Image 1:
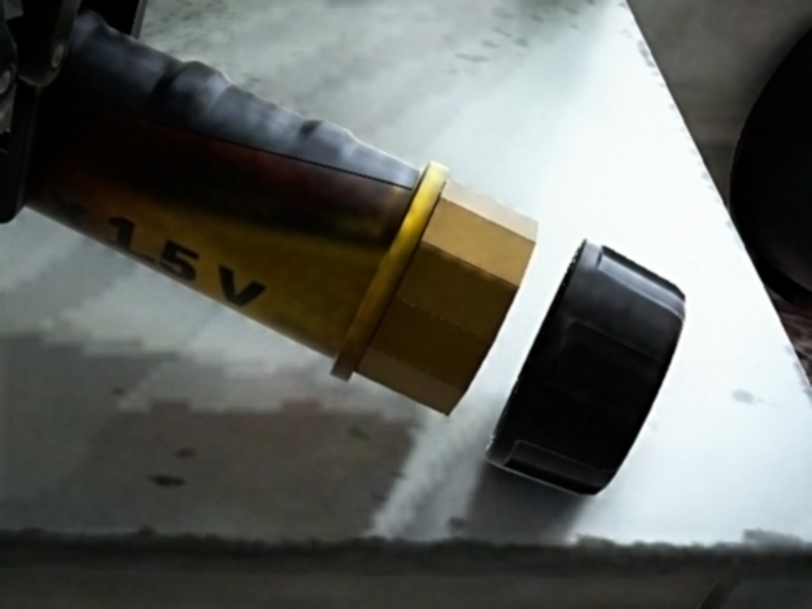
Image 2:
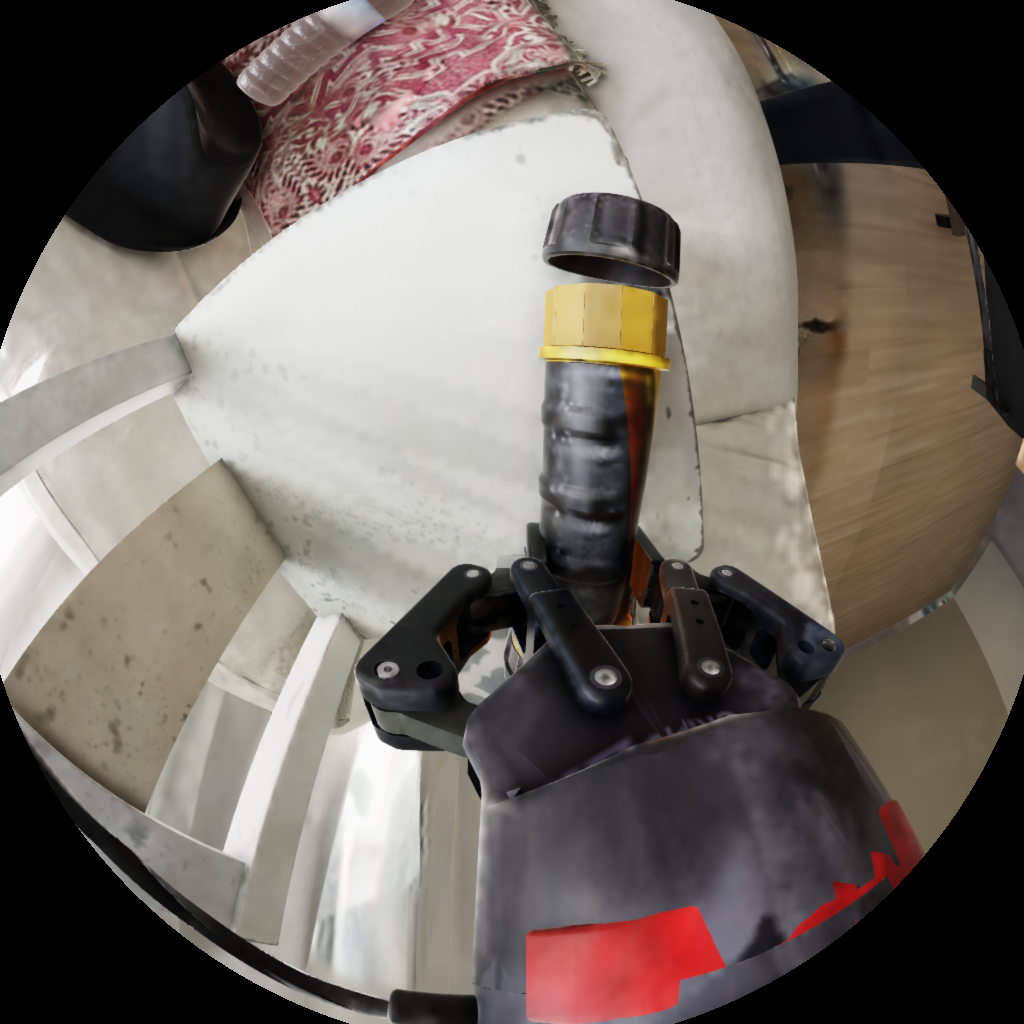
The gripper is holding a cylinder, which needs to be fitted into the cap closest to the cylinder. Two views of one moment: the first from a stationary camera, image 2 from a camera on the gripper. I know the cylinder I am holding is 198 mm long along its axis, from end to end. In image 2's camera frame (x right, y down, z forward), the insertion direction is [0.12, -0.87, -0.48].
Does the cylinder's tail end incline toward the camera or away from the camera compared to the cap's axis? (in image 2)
Toward

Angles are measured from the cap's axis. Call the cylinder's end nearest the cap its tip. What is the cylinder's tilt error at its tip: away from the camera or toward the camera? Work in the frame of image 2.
The tip is off by 5.1° away from the camera.

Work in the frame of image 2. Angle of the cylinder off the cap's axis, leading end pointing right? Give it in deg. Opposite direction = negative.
-6.6

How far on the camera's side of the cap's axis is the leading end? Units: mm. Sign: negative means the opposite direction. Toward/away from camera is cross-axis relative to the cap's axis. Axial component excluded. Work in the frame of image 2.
2

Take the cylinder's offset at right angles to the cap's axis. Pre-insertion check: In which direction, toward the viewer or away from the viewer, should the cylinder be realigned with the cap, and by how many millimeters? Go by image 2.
Away from the viewer, 2 mm
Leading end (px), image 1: [489, 320]
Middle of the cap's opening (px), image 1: [533, 347]
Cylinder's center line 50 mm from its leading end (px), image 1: [277, 218]
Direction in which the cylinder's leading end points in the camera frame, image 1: [0.90, 0.43, 0.05]
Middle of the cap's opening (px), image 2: [609, 271]
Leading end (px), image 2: [607, 297]
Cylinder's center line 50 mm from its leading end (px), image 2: [599, 424]
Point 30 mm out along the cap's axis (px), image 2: [597, 344]
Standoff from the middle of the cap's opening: 11 mm
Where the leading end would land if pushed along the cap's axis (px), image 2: [611, 270]
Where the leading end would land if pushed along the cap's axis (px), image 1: [536, 341]
